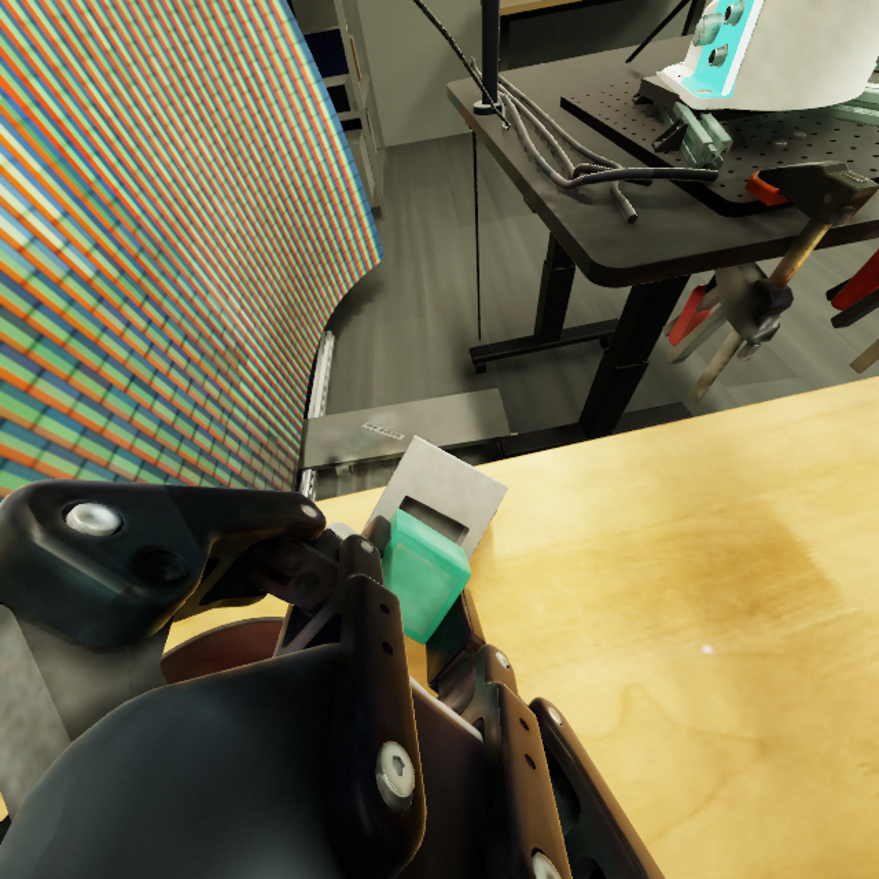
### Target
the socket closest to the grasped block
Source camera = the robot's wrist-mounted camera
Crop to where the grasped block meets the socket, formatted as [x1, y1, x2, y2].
[300, 450, 530, 680]
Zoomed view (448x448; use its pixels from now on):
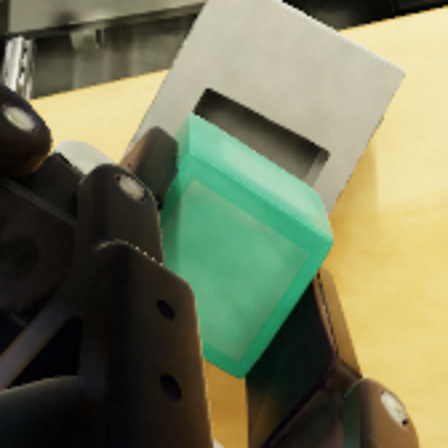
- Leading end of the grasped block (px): (215, 212)
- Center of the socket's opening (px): (237, 177)
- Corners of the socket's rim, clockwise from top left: (207, 84), (331, 152), (267, 270), (142, 203)
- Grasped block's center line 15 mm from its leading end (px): (212, 242)
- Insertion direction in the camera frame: [-0.03, 0.00, 1.00]
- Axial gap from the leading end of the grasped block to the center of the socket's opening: 32.2 mm
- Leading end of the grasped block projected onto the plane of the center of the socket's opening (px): (222, 170)
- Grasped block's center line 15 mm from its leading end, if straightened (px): (210, 238)

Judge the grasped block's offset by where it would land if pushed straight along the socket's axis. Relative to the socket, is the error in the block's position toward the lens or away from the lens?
Toward the lens

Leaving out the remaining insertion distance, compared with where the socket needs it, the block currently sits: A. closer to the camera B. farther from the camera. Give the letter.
A

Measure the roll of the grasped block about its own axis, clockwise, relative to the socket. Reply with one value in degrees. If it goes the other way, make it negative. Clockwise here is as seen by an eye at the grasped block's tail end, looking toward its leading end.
+6

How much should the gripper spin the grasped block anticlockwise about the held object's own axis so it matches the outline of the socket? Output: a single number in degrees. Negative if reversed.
+6

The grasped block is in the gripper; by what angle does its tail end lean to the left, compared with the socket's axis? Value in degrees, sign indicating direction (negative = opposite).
-2

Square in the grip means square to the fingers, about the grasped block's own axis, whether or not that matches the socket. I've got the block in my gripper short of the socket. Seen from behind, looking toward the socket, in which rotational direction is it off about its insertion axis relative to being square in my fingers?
Counter-clockwise

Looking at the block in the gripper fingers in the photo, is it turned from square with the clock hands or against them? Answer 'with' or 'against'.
against

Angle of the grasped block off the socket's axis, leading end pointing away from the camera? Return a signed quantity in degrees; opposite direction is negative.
-3
